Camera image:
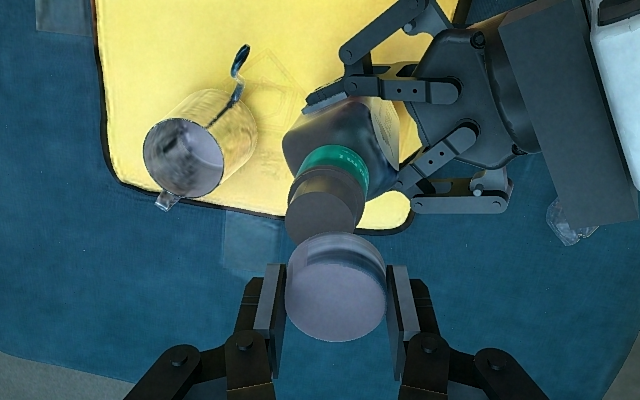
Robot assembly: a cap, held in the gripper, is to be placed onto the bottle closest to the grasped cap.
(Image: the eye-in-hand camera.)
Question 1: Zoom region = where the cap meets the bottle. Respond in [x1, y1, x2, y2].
[240, 130, 440, 330]
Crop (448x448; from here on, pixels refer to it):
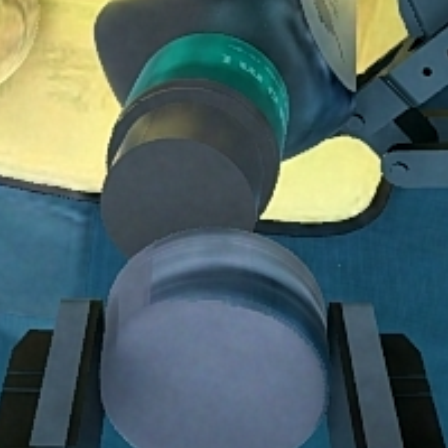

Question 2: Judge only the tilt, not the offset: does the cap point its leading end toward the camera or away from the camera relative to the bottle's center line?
Toward

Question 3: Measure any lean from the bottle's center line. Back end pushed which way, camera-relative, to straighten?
Toward the camera.

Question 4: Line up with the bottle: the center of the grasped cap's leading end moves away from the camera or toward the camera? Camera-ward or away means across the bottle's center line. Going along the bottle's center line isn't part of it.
Toward

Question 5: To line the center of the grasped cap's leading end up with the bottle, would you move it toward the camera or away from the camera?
Toward
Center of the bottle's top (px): [177, 210]
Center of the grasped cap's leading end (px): [215, 317]
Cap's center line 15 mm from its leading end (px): [215, 372]
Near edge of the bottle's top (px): [196, 141]
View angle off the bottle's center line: 29 degrees
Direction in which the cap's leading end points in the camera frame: [0.03, -0.49, 0.87]

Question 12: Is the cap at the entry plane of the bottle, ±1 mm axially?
No
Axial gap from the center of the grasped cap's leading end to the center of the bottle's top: 26.6 mm
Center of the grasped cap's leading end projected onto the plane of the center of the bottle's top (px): [232, 245]
